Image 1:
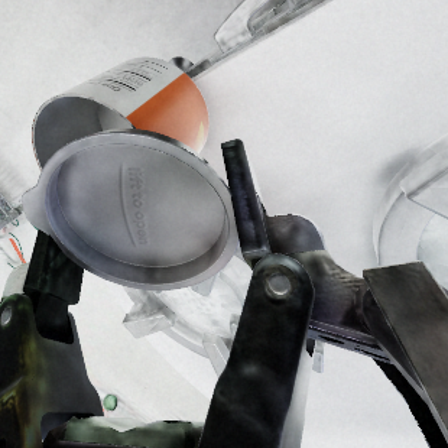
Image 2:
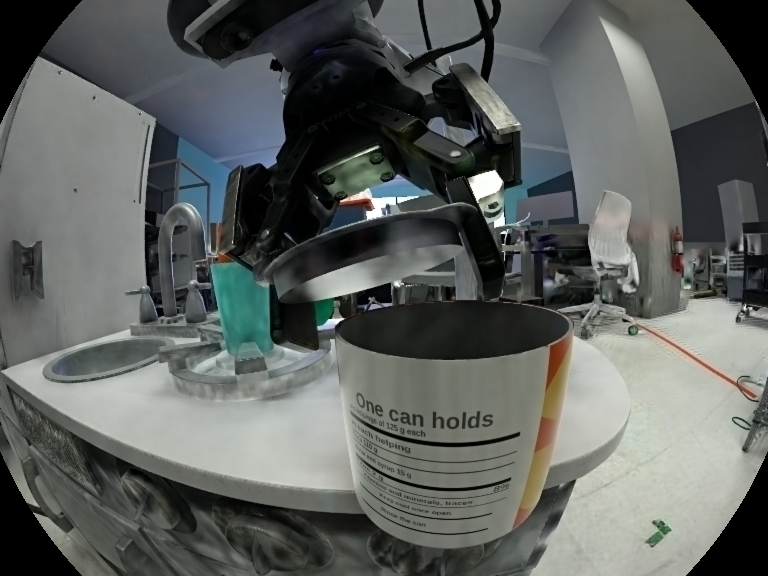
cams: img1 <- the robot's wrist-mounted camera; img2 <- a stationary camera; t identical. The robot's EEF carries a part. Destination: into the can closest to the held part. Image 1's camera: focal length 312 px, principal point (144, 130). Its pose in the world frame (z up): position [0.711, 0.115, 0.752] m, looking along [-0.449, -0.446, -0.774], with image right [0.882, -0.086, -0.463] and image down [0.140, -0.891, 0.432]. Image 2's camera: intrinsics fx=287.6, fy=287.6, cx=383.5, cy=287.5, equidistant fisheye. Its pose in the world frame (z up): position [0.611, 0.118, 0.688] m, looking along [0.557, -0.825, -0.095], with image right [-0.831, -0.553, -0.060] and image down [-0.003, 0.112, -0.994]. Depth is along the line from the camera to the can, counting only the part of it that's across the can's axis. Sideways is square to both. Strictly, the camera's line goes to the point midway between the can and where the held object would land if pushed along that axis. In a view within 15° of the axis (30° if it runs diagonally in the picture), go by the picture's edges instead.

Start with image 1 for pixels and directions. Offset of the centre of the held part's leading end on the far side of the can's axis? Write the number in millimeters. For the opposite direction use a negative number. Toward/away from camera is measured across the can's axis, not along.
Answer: -17
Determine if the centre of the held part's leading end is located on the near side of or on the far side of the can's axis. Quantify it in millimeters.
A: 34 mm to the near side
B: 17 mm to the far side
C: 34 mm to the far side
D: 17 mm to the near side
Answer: D
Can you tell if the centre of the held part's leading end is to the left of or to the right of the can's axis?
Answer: Right
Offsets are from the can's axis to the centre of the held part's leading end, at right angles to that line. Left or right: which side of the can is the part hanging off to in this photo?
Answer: right
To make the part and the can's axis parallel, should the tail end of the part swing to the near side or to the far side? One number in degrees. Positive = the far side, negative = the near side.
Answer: +9.7
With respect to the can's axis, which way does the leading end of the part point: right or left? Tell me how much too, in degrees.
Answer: Left, 13.3°
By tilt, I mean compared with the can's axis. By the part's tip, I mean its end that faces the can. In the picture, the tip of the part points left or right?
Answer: left
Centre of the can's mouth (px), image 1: (91, 167)
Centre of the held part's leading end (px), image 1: (138, 206)
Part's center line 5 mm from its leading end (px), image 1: (134, 216)
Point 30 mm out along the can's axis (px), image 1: (38, 215)
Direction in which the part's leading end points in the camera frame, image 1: [0.19, -0.48, 0.86]
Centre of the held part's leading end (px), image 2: (372, 277)
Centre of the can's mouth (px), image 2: (453, 320)
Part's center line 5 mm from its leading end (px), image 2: (368, 263)
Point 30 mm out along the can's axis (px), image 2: (448, 208)
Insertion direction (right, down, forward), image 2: [0.06, 0.99, 0.09]
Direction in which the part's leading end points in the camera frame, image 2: [0.28, 0.96, -0.09]
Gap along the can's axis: 12 mm
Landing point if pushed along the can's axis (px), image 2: (374, 314)
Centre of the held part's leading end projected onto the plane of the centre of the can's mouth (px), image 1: (153, 186)
